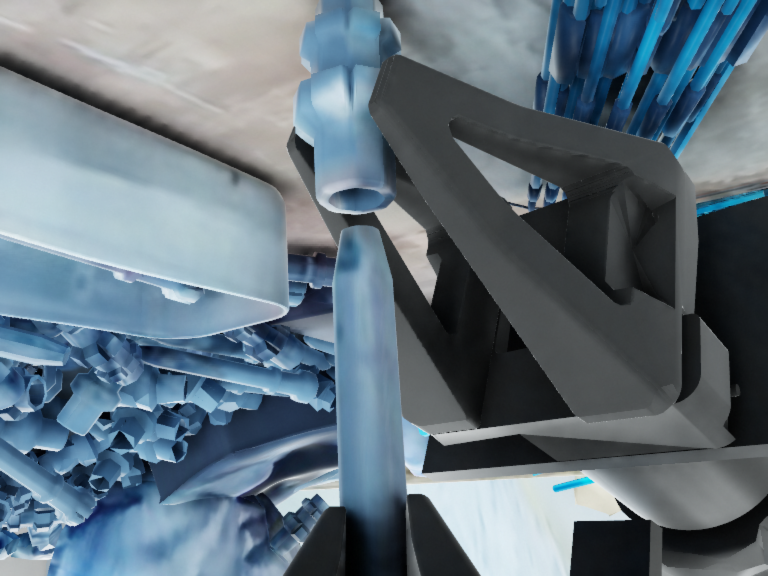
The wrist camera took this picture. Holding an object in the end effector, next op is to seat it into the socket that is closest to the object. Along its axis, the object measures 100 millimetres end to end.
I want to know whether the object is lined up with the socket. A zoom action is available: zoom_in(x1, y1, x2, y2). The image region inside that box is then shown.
zoom_in(190, 70, 610, 490)
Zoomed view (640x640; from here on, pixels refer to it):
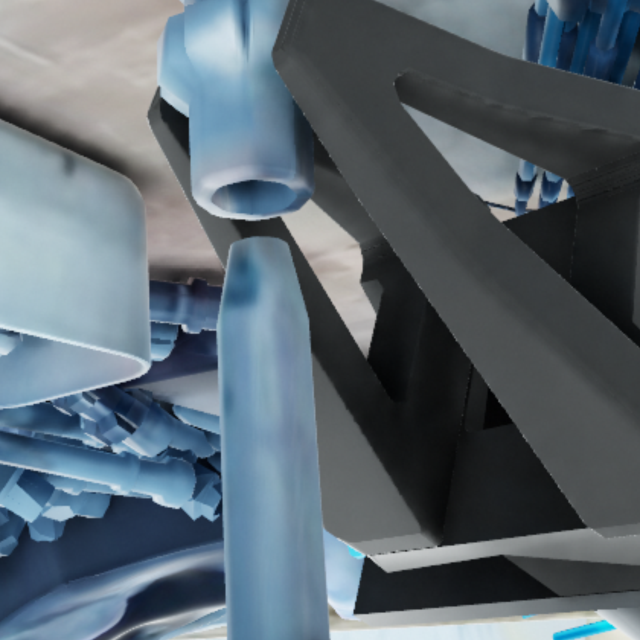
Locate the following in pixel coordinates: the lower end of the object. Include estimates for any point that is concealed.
(258, 247)
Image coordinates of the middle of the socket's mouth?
(253, 197)
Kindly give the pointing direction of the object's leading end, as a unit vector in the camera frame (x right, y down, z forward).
[-0.06, -0.96, 0.28]
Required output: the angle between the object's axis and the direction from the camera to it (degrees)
69 degrees
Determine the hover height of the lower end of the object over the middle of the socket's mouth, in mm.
9.3 mm
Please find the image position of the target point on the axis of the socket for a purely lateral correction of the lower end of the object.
(257, 268)
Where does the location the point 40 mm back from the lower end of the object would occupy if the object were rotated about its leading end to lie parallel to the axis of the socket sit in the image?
(276, 605)
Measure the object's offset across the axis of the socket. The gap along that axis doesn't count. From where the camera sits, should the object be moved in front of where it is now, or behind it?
behind
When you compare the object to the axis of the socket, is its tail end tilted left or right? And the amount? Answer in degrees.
0 degrees
